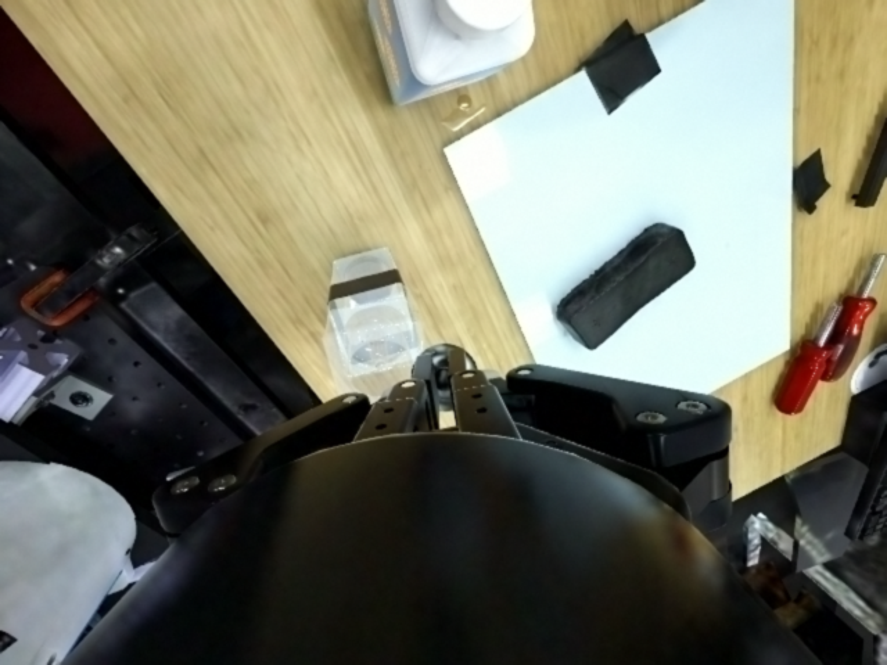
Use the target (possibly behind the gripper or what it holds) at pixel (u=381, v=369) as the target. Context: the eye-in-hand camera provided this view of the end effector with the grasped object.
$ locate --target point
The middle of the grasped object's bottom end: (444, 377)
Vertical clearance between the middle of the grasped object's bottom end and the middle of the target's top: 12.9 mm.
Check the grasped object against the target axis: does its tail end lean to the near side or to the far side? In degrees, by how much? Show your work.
If it were straight, the grasped object would be seen about 35° from end-on
It's seen about 6° from end-on
Its tail end leans 35 - 6 = 29° to the near side, so its leading end points to the far side
Answer: Near side, 29°
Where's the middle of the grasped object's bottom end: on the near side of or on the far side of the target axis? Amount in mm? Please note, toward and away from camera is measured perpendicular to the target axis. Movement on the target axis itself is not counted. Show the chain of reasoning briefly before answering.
Leading end at (444, 377), target at (381, 369)
Gap along the axis ≈ 12.9 mm
Pushed straight on, it lands at (438, 363)
Its miss has a component of 11.1 px to the far side
Scale that way ≈ 1.75 px/mm
Offset = 11.1 / 1.75 = 6.3 mm
Answer: Far side, 6.3 mm
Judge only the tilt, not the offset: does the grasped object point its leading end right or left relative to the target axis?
Right
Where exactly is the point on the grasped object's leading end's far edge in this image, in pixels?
(451, 410)
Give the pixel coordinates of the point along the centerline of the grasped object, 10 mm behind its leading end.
(444, 379)
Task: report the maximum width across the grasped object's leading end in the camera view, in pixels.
68 px
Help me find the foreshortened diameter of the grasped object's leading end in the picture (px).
67 px
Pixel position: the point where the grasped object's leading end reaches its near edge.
(437, 344)
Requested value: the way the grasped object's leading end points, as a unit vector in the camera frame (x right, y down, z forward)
[0.04, 0.03, 1.00]
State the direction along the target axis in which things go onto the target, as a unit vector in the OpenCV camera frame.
[-0.22, -0.42, 0.88]
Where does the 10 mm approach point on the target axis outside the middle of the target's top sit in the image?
(382, 380)
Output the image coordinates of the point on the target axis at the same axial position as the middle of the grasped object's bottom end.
(383, 384)
